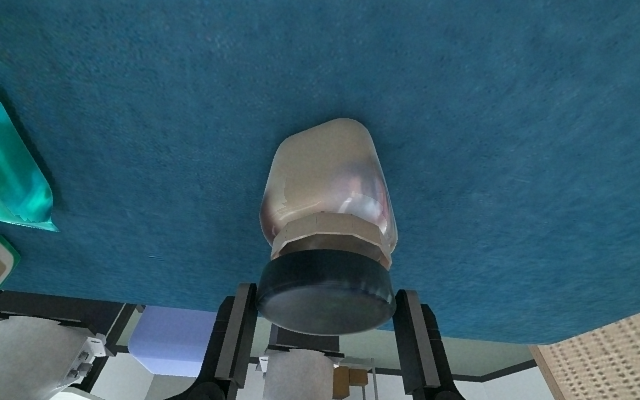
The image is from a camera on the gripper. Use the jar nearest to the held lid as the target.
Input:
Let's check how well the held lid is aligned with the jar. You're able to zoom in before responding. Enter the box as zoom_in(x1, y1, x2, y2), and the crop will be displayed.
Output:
zoom_in(260, 160, 500, 400)
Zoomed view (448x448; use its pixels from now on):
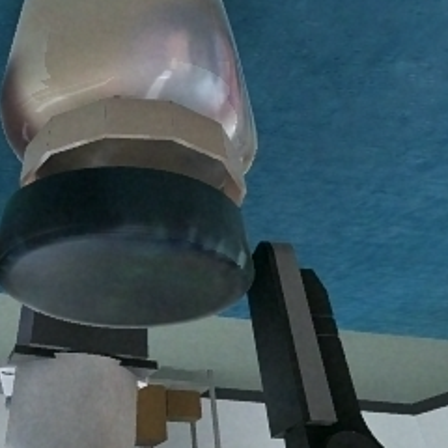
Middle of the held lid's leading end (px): [122, 235]
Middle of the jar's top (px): [131, 202]
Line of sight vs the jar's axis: 60°
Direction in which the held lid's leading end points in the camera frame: [0.03, -0.72, 0.70]
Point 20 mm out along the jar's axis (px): [132, 275]
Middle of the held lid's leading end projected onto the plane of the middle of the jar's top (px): [122, 211]
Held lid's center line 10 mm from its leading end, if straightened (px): [121, 272]
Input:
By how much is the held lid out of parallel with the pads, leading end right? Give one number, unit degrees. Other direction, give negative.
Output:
0
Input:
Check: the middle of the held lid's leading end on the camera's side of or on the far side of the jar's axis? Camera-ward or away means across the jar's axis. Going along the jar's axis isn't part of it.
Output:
Far side
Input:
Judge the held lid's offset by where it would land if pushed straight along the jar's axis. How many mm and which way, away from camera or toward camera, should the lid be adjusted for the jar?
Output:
5 mm toward the camera.
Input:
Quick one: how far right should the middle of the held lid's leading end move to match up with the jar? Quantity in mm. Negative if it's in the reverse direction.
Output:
3
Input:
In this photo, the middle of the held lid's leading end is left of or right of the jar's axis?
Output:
Left
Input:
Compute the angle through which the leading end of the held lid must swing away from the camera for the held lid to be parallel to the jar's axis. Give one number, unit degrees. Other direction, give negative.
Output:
1
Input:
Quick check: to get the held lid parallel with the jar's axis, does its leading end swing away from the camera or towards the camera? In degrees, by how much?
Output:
Away, 1°
